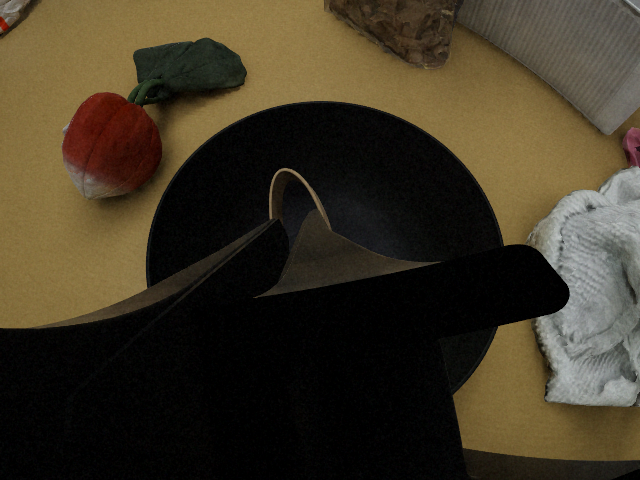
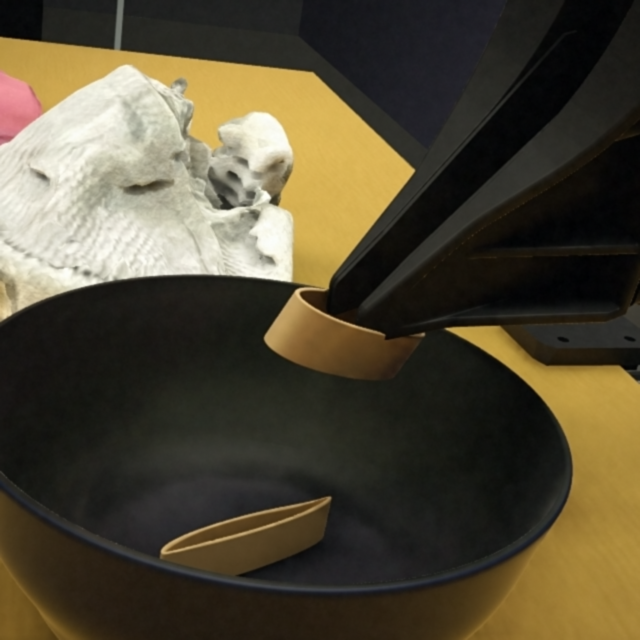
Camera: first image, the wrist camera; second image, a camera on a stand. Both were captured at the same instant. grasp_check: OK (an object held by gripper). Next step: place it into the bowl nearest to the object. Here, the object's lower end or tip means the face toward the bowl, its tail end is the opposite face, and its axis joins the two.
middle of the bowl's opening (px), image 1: x=331, y=235
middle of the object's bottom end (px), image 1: x=309, y=244
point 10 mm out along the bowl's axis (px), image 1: x=333, y=225
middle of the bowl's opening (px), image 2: x=273, y=392
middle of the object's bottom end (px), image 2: x=330, y=357
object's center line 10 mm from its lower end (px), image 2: x=350, y=329
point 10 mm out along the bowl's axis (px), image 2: x=278, y=361
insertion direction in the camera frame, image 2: [-0.16, 0.90, 0.40]
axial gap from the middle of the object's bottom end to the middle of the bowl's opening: 15.1 mm
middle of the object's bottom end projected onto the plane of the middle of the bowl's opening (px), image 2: x=321, y=405
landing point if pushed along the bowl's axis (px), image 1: x=309, y=258
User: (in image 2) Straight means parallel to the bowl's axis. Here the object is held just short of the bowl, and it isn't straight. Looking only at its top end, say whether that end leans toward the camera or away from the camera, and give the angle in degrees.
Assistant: Away from the camera, 3°
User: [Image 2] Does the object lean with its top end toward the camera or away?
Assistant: away
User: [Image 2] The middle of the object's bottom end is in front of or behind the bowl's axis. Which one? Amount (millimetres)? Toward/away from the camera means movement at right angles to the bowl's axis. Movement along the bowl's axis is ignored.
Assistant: in front, 3.0 mm
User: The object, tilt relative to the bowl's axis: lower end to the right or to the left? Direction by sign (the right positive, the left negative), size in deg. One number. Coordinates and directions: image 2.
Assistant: -24
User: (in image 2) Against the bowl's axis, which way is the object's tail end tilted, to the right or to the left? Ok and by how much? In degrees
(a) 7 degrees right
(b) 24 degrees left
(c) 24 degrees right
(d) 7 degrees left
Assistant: c
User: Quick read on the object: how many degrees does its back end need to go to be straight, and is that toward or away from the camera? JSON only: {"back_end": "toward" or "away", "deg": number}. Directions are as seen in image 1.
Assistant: {"back_end": "away", "deg": 23}
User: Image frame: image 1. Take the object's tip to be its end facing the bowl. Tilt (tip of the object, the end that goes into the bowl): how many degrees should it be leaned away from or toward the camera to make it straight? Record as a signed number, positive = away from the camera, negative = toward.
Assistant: -23°
